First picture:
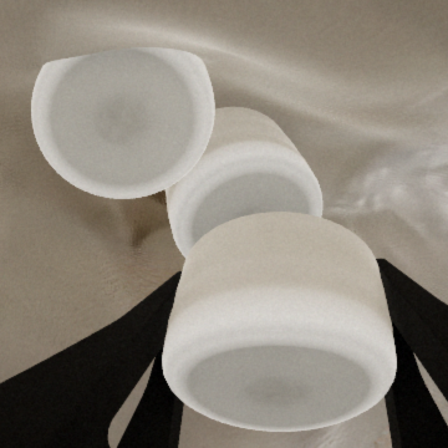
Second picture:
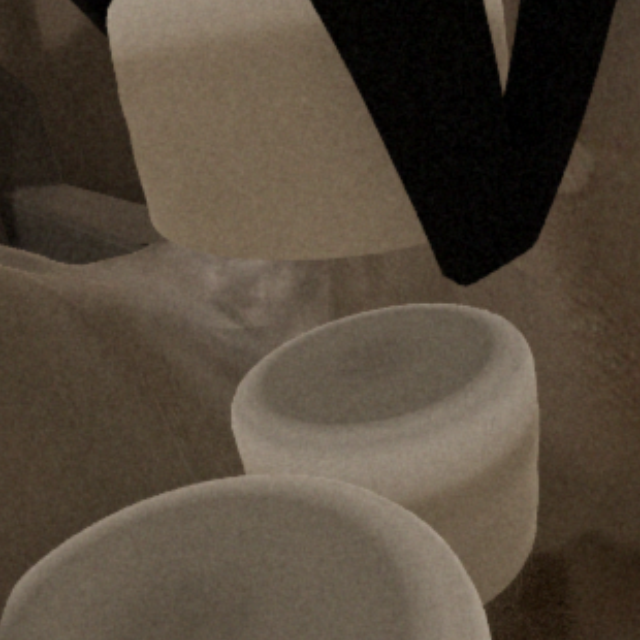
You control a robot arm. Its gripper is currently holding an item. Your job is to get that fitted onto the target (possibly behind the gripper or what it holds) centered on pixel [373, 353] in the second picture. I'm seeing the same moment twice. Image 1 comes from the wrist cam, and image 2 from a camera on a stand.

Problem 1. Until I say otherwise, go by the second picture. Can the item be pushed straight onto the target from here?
Not yet. Tilt the item's tail end 9° to the left and 17° away from the viewer, pivoting on its leading end. Then slide it straight on.
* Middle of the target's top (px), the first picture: [253, 226]
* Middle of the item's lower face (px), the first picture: [280, 290]
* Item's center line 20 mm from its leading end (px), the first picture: [279, 351]
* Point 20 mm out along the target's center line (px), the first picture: [272, 266]
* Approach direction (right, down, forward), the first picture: [-0.30, -0.44, 0.85]
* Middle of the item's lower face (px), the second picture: [326, 176]
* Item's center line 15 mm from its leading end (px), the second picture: [314, 78]
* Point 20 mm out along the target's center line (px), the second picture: [344, 238]
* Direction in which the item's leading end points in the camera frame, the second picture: [0.17, 0.83, 0.54]
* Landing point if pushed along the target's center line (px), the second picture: [372, 356]
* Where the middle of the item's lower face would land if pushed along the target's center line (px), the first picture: [251, 225]
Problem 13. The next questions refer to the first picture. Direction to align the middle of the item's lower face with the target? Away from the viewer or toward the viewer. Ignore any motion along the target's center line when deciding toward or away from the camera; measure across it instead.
Away
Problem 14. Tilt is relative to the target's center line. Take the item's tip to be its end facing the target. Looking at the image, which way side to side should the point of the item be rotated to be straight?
Left
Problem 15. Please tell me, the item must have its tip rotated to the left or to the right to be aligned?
To the left.
